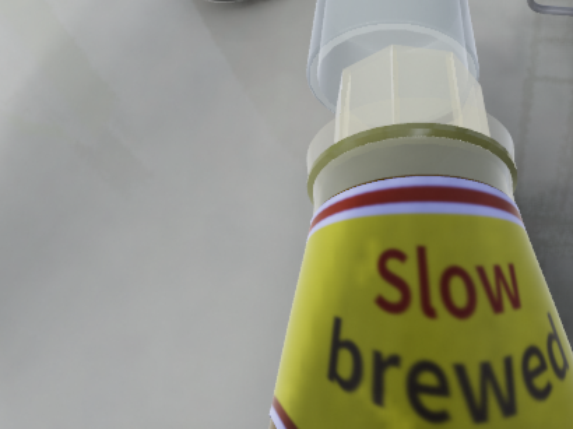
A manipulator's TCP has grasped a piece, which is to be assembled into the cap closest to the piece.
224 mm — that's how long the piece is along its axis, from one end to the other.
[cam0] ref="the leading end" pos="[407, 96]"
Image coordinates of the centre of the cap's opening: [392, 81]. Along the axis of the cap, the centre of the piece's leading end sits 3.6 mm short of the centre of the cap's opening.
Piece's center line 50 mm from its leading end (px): [427, 382]
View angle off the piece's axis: 48°
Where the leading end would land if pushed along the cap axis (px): [406, 81]
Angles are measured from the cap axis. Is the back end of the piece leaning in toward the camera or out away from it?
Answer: toward
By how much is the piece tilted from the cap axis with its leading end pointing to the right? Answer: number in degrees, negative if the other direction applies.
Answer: -1
